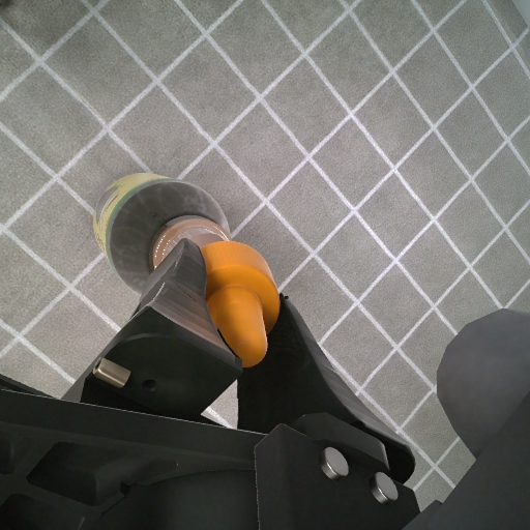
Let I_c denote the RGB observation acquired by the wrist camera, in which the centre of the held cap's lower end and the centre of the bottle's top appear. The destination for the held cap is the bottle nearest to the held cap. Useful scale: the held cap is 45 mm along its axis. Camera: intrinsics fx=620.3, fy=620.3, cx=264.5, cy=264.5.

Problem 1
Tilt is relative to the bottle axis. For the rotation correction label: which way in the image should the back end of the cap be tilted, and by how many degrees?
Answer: Right, 7°
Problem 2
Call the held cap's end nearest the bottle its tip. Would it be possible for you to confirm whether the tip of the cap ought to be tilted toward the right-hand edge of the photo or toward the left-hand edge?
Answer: It ought to be tilted toward the left-hand edge.
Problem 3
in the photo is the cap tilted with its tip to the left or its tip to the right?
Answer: right
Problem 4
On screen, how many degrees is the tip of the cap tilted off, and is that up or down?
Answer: 12°, up
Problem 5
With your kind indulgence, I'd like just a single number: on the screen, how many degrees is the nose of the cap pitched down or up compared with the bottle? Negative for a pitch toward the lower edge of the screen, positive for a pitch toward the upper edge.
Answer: +12°
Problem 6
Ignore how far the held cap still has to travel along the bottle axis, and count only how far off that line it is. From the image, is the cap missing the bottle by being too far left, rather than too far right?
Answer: No
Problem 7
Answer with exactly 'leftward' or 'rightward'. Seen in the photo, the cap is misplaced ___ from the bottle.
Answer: rightward
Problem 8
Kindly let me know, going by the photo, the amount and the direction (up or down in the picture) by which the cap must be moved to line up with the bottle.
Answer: Up, 2.4 mm
